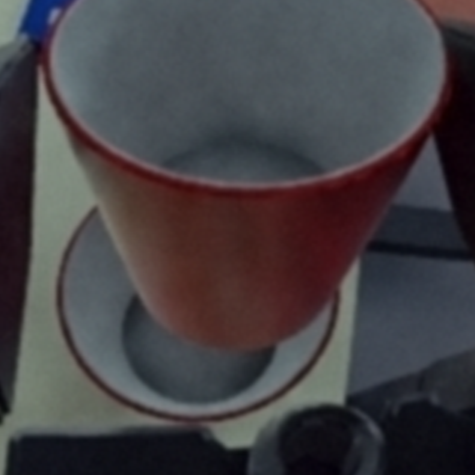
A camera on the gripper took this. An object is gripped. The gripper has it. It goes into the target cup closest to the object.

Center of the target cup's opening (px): (198,285)
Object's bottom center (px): (236,265)
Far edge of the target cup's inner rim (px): (202,169)
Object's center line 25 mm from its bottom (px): (242,170)
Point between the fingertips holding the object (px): (239,31)
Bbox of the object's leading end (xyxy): [133, 192, 338, 352]
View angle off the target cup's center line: 18°
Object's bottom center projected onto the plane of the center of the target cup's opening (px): (234,285)

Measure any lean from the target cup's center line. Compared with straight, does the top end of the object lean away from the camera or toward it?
away

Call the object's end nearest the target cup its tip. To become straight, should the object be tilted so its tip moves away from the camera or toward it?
It should be tilted so its tip moves away from the camera.
